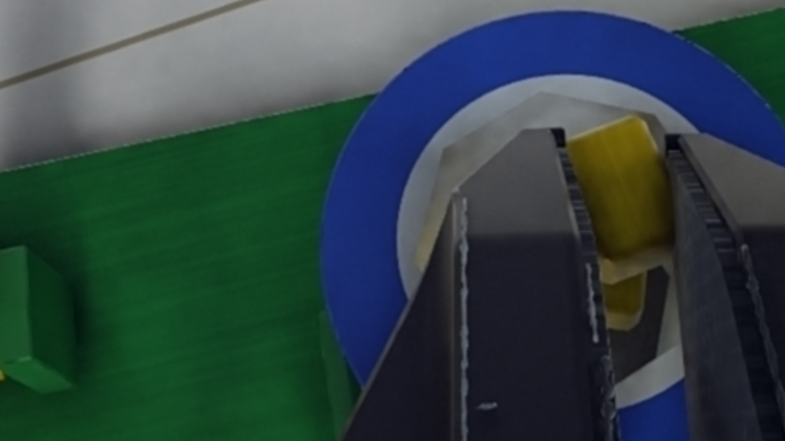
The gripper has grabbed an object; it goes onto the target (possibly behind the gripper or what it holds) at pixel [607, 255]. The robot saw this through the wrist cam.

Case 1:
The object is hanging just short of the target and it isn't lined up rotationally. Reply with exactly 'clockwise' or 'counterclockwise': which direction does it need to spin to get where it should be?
clockwise
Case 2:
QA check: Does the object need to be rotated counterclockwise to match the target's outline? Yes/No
No
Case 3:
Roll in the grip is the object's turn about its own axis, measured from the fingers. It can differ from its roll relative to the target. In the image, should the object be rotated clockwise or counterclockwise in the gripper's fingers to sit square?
clockwise
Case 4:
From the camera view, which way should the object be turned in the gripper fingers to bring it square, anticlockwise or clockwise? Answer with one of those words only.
clockwise
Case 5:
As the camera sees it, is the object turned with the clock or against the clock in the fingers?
against
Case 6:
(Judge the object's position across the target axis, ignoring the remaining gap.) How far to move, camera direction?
2.2 mm away from the camera.
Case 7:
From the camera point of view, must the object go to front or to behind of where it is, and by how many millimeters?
To behind, 2.2 mm
